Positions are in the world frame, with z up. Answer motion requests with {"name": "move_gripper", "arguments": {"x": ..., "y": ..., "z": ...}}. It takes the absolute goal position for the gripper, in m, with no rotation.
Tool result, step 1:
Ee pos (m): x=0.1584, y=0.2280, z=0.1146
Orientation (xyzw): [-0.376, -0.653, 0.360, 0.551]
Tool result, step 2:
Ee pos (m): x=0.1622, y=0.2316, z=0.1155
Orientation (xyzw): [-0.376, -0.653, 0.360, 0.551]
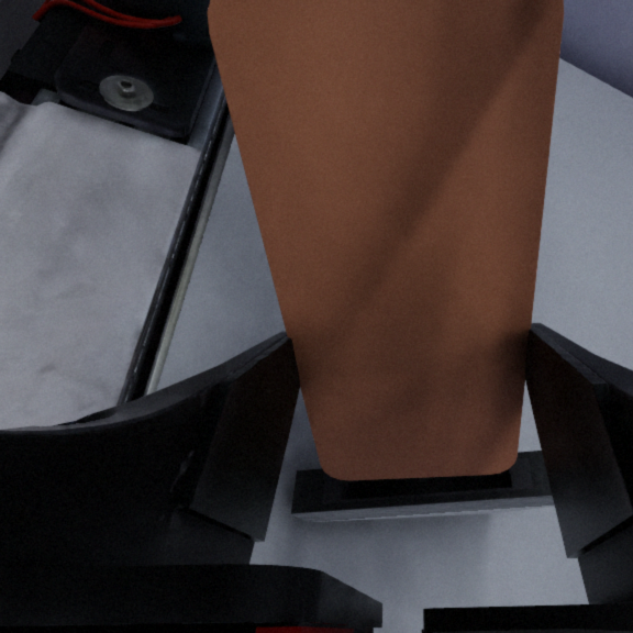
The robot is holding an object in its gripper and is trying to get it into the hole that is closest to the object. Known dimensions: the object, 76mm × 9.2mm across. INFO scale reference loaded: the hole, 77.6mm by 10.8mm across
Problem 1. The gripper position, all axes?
x=0.1622, y=0.2316, z=0.1155
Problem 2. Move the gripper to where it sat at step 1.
{"name": "move_gripper", "arguments": {"x": 0.1584, "y": 0.2280, "z": 0.1146}}
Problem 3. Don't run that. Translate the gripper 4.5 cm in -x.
{"name": "move_gripper", "arguments": {"x": 0.1172, "y": 0.2316, "z": 0.1155}}
